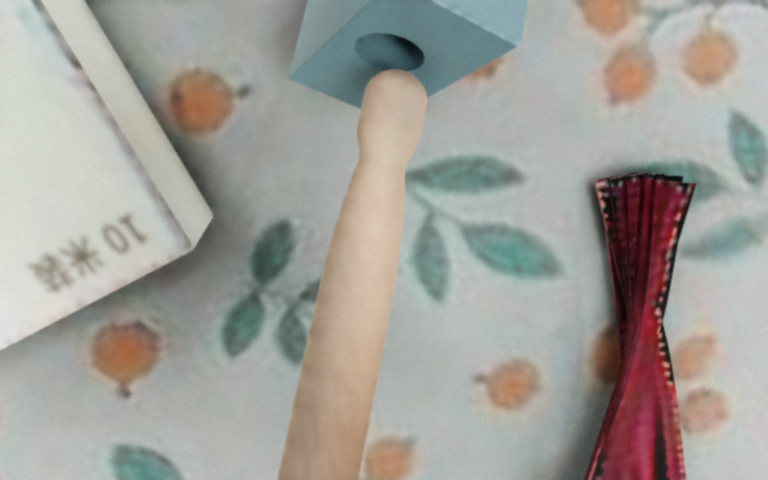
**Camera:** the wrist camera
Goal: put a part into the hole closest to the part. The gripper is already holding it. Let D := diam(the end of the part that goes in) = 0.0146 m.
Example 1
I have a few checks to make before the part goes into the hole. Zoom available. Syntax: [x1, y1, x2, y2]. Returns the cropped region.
[220, 0, 550, 330]
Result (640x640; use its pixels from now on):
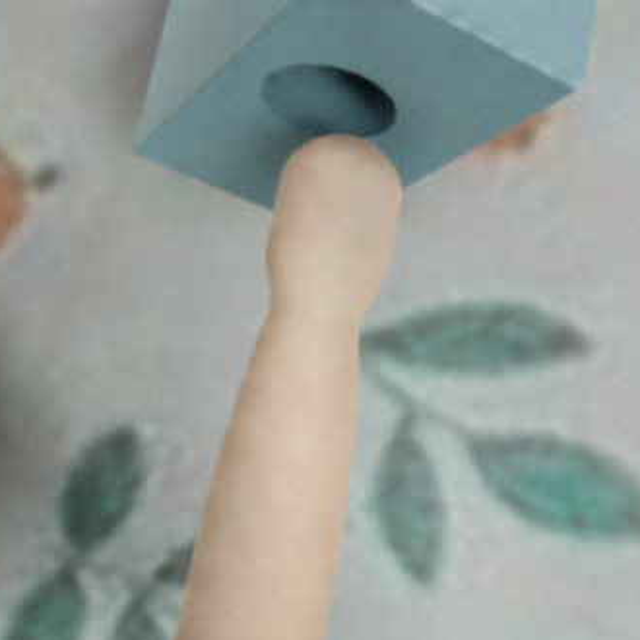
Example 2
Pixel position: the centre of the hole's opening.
(328, 103)
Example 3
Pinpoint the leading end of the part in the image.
(350, 140)
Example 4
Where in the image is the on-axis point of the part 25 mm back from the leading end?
(310, 336)
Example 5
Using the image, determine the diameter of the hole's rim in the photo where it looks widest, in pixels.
139 px
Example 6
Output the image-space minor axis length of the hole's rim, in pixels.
70 px
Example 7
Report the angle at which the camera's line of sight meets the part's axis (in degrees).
65°
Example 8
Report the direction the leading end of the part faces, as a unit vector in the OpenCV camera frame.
[0.19, -0.96, 0.18]
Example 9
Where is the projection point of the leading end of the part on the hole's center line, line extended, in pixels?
(323, 125)
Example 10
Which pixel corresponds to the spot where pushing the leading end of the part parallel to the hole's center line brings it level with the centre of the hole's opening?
(355, 119)
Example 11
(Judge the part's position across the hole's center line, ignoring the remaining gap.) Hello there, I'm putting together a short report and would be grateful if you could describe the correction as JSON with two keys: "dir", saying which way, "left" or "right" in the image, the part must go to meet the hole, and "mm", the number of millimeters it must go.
{"dir": "left", "mm": 3.5}
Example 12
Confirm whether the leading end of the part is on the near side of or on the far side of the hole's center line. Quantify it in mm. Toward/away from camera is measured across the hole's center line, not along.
Far side, 2.3 mm
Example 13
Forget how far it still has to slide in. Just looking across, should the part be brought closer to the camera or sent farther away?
closer
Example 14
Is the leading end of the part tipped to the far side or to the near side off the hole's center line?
Near side
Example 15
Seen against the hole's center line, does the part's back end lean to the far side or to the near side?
Far side
